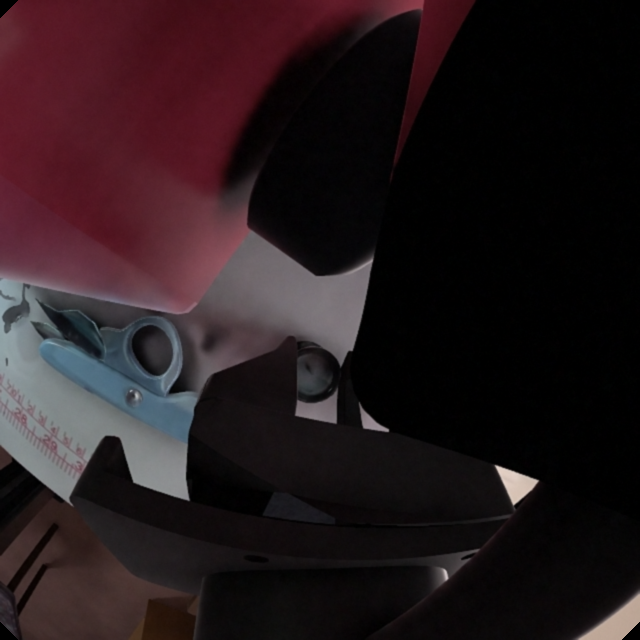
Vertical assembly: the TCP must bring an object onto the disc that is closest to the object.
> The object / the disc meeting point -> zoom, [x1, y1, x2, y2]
[270, 310, 380, 420]
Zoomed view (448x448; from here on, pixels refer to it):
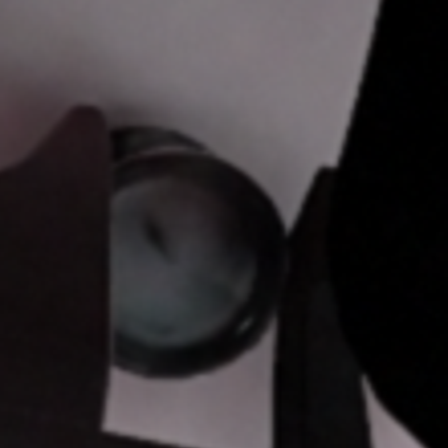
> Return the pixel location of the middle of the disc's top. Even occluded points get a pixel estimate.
(143, 243)
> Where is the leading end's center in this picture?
(172, 263)
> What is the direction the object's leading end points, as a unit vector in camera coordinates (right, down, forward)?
[-0.16, -0.01, 0.99]
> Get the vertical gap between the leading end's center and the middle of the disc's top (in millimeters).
15.6 mm
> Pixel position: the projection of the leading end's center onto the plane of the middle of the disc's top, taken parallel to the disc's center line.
(141, 244)
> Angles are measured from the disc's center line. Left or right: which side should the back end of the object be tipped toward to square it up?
Right
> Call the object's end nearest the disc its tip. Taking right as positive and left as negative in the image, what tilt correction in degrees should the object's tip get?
-7°
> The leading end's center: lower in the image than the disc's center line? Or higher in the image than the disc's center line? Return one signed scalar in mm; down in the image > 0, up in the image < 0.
0.0
